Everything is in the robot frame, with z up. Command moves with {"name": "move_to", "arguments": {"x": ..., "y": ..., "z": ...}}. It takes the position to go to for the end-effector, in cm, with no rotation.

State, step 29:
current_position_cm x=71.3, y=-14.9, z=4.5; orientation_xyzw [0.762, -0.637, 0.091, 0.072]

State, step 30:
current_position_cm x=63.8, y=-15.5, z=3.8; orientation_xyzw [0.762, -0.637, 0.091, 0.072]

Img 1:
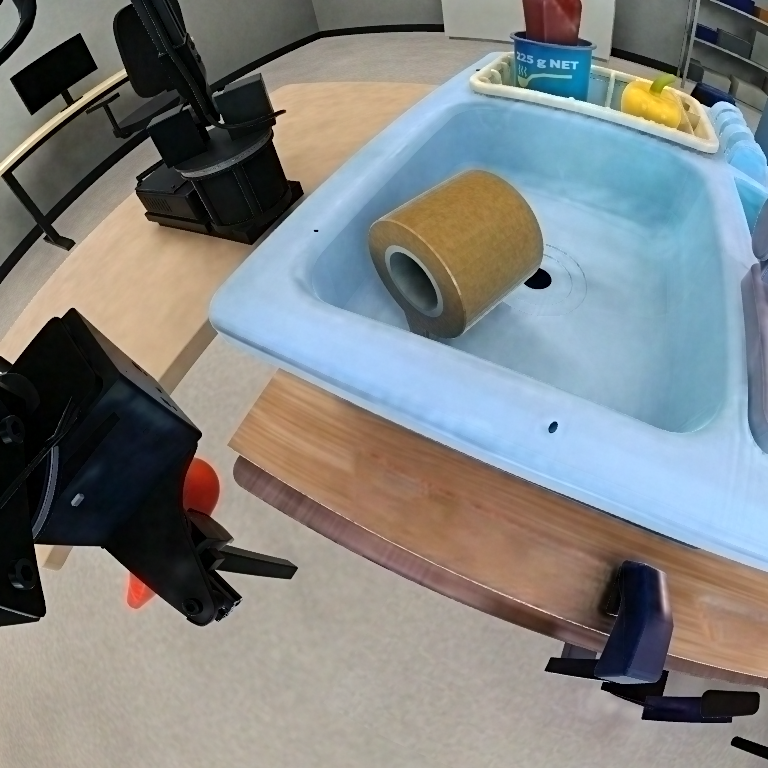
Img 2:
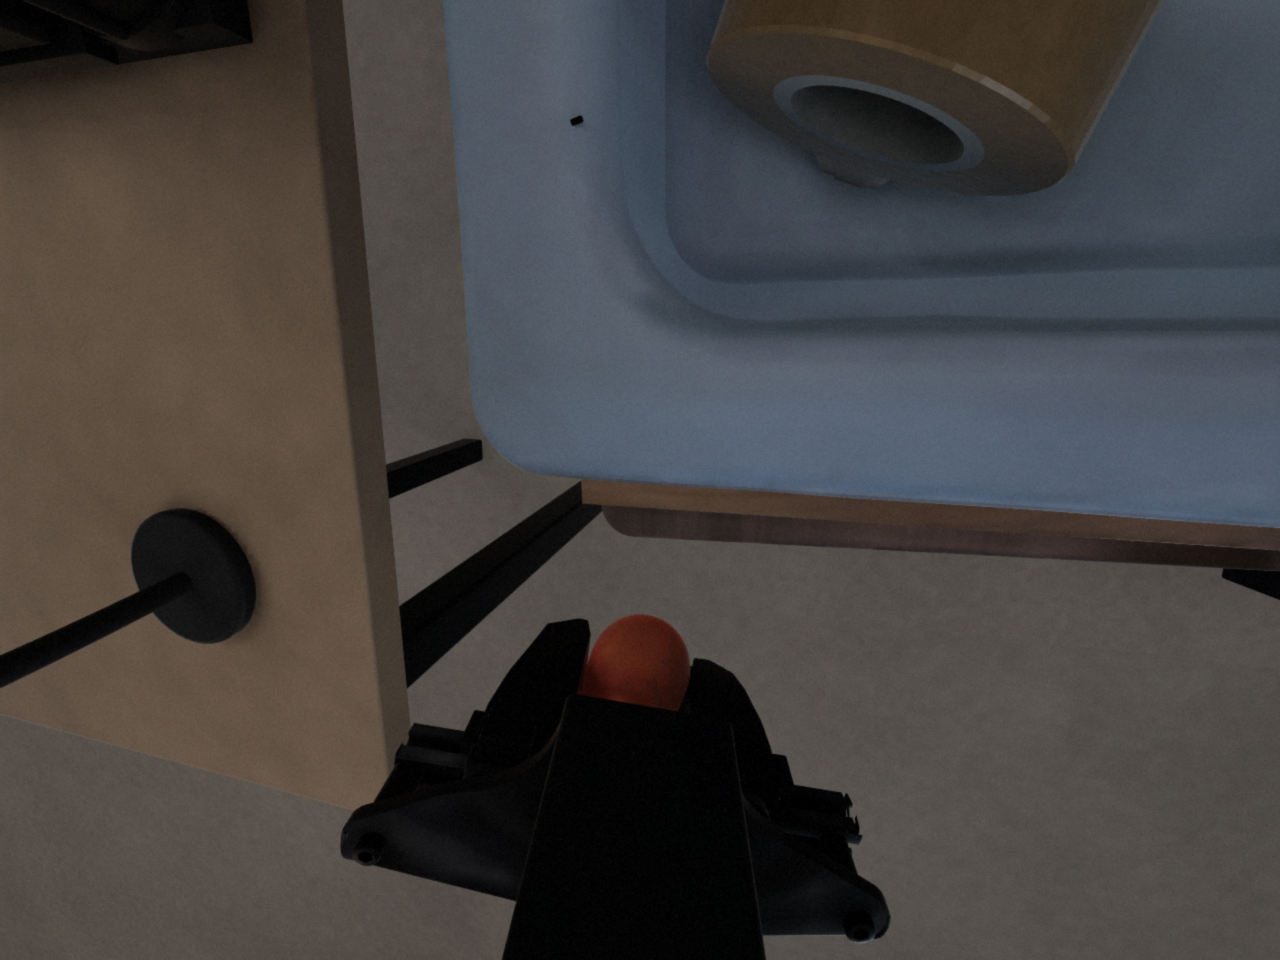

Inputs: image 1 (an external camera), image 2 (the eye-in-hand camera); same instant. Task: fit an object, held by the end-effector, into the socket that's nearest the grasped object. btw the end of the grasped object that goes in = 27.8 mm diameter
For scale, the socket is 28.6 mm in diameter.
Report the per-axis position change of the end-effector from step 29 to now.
x=-7.5, y=-0.6, z=-0.7
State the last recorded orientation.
[0.762, -0.637, 0.091, 0.072]
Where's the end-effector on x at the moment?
63.8
